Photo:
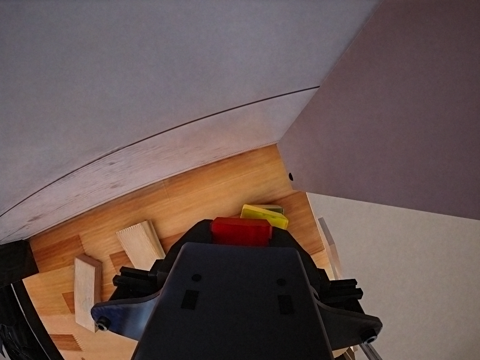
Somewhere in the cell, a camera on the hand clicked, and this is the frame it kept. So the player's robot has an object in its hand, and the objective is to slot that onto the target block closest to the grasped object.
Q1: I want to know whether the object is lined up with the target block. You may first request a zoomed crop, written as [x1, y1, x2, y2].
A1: [190, 160, 360, 330]
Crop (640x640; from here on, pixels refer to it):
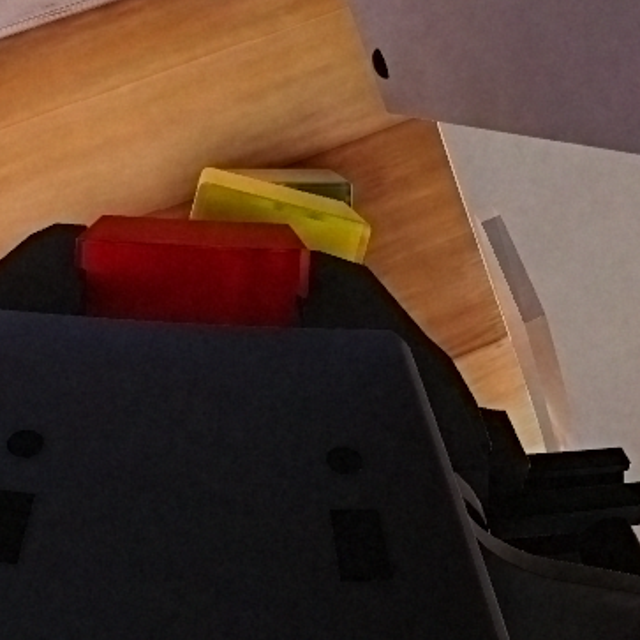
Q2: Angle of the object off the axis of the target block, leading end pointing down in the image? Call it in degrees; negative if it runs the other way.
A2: 2
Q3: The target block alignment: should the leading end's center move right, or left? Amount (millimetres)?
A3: 11.7 mm right
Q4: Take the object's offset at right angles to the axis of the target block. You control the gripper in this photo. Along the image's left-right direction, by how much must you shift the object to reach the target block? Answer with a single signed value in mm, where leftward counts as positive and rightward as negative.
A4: -11.7 mm
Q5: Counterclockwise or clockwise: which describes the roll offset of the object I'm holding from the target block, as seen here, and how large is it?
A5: Counterclockwise, 12°.
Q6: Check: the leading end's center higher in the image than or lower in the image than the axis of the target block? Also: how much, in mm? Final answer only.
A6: 1.9 mm lower
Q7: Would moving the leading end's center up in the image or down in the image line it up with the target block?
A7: up
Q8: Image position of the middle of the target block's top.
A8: x=264, y=289
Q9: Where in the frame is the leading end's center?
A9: x=190, y=307
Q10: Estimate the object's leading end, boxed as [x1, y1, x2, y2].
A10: [94, 214, 290, 394]
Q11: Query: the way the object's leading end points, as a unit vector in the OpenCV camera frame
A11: [0.01, 0.05, 1.00]
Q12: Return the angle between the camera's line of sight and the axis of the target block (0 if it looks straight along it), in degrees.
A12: 14
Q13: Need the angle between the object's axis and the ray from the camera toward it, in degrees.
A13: 12
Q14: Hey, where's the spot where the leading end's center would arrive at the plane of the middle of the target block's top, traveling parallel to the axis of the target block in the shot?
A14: x=191, y=301
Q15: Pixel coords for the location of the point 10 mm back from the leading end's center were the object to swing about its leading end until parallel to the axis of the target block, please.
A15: x=188, y=324
